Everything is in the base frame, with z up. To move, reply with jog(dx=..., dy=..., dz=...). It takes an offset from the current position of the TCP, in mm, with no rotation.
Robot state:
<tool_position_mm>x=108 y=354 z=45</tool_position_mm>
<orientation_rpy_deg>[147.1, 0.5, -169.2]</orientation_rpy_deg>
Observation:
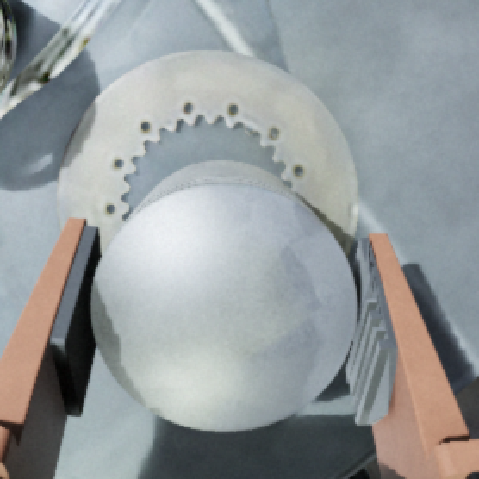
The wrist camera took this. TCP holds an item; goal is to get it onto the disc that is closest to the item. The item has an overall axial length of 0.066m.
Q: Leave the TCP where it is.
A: jog(dx=0, dy=0, dz=0)
